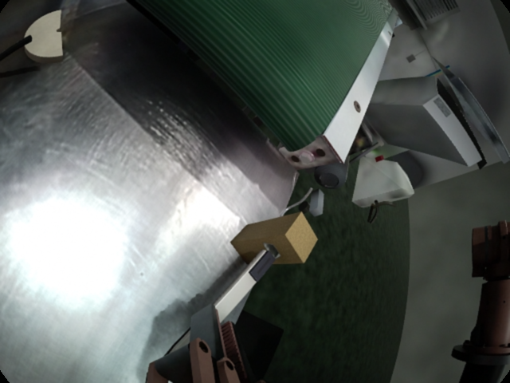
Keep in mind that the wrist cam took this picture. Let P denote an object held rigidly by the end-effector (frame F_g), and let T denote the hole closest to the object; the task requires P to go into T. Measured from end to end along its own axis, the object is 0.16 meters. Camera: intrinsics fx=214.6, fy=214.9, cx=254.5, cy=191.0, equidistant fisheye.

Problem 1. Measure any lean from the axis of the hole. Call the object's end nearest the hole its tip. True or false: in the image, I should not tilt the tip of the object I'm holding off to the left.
False
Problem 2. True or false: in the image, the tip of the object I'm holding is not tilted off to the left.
True
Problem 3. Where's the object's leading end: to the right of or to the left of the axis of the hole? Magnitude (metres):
Right, 0.0002 m
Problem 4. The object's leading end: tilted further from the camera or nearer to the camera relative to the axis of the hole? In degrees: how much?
Nearer, 3.7 degrees
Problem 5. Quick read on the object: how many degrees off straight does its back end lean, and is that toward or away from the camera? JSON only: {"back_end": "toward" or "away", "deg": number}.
{"back_end": "away", "deg": 3.7}
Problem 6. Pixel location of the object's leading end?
(269, 254)
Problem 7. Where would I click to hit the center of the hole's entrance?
(272, 250)
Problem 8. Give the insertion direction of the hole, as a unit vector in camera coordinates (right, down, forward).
[0.56, -0.51, 0.66]
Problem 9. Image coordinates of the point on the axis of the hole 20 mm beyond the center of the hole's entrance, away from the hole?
(260, 265)
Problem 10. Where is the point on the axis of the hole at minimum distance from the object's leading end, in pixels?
(269, 254)
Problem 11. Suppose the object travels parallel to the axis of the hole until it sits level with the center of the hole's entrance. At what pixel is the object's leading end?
(272, 251)
